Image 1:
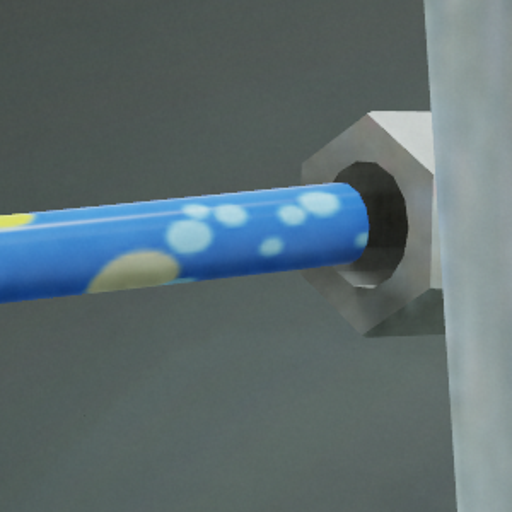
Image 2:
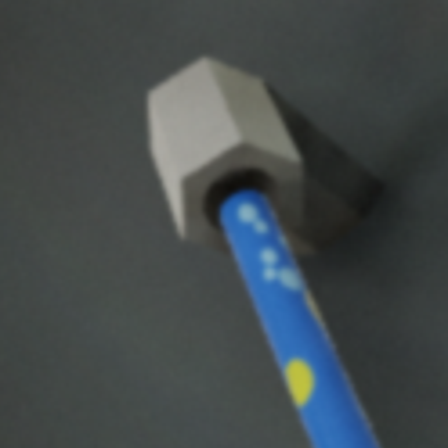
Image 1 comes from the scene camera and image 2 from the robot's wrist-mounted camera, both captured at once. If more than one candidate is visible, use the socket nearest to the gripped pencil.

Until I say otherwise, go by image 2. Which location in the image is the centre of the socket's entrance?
(242, 201)
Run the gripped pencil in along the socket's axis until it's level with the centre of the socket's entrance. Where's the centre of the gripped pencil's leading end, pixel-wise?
(241, 202)
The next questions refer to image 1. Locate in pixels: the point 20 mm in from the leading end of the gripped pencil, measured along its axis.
(153, 243)
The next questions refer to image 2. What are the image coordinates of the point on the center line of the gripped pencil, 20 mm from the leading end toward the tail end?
(285, 305)
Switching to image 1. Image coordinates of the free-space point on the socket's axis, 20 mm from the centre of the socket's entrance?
(185, 227)
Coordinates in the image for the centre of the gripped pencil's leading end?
(345, 223)
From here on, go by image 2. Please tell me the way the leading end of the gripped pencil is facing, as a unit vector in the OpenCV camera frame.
[-0.38, -0.48, 0.79]
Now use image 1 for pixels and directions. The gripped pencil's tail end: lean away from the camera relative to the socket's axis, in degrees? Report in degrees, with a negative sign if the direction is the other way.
4.6
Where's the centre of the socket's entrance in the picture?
(364, 224)
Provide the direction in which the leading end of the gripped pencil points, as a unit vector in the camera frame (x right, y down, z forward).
[0.85, -0.04, 0.52]
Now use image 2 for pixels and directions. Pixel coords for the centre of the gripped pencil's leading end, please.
(244, 210)
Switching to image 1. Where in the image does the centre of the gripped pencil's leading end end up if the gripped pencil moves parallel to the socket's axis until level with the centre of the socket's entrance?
(363, 222)
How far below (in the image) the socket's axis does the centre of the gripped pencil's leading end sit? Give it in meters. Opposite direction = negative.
-0.0001
